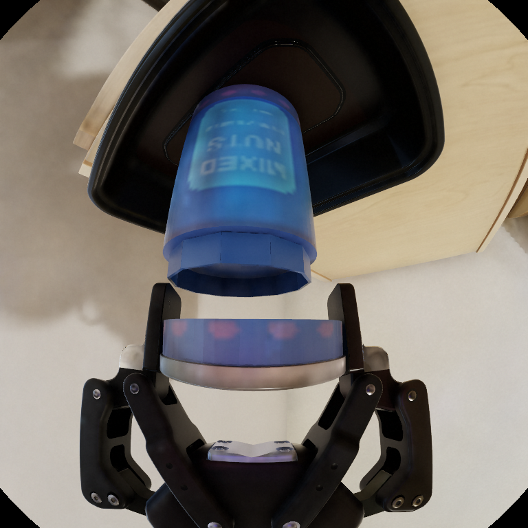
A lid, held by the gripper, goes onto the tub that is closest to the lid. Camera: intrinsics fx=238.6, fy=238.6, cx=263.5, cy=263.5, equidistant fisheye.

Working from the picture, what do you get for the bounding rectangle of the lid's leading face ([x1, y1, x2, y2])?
[164, 318, 341, 328]

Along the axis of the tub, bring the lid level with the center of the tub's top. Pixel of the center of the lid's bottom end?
(252,282)

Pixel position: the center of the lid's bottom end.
(252,325)

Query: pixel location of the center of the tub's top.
(239,285)

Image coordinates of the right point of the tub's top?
(308,285)

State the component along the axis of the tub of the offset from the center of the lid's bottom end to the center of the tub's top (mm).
18.8

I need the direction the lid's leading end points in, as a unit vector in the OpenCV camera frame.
[0.00, -0.95, 0.30]

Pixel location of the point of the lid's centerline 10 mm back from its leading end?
(252,349)

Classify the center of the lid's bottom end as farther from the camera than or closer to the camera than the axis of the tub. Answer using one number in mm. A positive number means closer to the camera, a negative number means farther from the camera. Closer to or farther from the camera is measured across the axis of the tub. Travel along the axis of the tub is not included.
7.5

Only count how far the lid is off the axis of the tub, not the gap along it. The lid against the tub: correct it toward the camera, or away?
away

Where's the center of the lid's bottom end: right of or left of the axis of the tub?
right

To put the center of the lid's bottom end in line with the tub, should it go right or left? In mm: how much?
6.0 mm left
